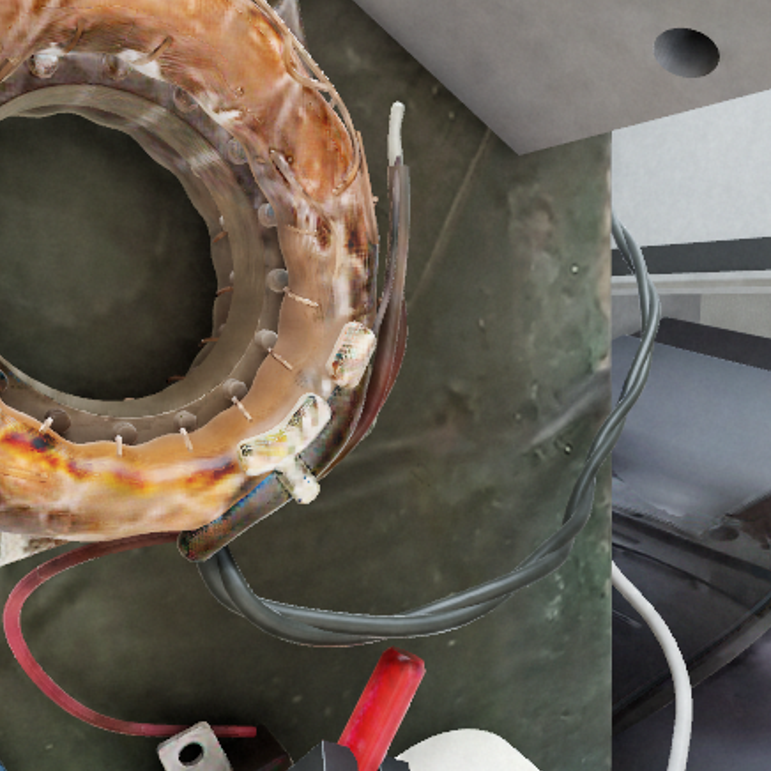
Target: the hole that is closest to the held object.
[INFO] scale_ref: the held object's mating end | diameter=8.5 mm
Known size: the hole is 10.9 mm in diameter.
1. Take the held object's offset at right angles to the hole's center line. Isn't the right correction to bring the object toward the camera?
Yes
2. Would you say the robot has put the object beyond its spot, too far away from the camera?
Yes
